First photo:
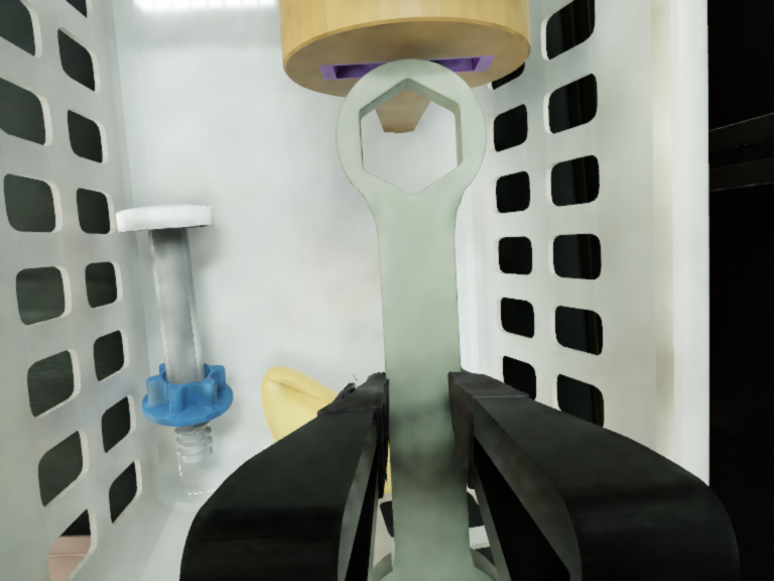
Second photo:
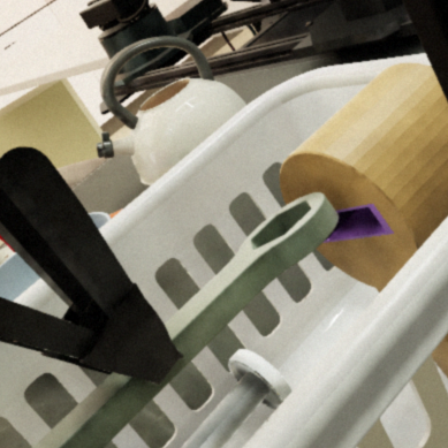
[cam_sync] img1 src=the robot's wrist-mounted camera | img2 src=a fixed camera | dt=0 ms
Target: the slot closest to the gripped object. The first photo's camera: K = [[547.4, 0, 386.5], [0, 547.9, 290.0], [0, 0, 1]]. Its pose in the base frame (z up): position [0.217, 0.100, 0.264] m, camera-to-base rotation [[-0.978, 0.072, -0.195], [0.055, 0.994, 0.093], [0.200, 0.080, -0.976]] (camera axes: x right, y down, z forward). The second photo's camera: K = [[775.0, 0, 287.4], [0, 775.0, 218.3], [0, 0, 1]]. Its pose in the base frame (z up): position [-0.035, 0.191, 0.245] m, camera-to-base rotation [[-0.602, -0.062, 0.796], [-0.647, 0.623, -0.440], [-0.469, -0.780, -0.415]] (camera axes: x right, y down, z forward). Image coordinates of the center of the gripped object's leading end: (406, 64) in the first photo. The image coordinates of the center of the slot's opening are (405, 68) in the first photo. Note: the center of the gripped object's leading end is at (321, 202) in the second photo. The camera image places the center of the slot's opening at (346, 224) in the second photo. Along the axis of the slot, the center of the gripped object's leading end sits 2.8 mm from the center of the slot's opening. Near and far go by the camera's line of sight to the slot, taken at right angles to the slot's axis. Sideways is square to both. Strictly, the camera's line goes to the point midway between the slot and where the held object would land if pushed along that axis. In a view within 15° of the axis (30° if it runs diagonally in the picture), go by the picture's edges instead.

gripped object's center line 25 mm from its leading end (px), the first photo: (411, 166)
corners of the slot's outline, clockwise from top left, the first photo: (332, 65), (480, 57), (473, 70), (336, 78)
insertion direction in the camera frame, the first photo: [-0.05, -0.99, -0.09]
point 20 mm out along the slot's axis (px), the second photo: (311, 259)
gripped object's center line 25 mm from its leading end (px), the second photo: (275, 246)
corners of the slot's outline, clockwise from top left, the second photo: (310, 217), (368, 206), (386, 232), (326, 240)
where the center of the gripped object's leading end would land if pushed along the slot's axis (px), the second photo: (326, 197)
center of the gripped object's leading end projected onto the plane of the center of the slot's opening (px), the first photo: (406, 52)

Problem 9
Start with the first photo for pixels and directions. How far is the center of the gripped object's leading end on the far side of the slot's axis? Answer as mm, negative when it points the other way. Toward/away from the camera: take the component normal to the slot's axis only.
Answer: -13

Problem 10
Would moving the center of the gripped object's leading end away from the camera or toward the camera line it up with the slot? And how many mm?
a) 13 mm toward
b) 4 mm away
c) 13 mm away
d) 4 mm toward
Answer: c

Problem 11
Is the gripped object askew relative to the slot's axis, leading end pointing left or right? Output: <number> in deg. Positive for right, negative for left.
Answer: 0

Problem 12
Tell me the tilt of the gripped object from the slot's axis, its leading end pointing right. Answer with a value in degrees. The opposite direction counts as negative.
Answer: 0

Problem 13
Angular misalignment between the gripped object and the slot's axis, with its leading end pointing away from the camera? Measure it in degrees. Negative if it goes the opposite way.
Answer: 0
